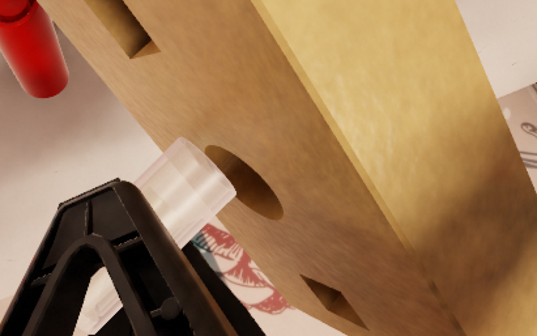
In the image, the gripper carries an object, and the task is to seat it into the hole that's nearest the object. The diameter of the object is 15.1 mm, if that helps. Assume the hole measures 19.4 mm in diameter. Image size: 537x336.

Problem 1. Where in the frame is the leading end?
[208, 165]
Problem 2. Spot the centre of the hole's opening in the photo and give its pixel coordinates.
[242, 183]
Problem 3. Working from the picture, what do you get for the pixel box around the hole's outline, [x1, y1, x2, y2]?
[204, 145, 283, 220]
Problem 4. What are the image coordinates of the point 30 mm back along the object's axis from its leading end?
[92, 280]
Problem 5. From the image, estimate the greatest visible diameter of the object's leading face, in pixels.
80 px
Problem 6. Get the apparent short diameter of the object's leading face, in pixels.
11 px
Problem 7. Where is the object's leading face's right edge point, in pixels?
[236, 194]
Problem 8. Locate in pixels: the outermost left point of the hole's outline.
[205, 147]
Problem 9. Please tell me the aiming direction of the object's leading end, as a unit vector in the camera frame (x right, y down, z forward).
[0.70, -0.70, 0.10]
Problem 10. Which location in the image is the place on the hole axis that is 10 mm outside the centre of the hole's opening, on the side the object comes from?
[206, 222]
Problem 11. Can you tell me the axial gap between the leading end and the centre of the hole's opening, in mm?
1.7 mm
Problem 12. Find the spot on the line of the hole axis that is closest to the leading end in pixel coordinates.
[236, 190]
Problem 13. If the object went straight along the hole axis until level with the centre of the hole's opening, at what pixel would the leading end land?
[214, 159]
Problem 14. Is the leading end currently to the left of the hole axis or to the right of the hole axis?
Left
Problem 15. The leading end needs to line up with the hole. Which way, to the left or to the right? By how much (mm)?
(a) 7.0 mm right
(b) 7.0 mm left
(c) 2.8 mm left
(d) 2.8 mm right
a
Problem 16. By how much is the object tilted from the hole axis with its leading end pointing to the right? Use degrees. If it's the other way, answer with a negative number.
+1
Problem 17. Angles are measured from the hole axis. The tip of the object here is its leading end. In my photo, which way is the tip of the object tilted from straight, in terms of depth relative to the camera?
Toward the camera
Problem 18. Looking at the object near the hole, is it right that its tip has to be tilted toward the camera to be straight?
No
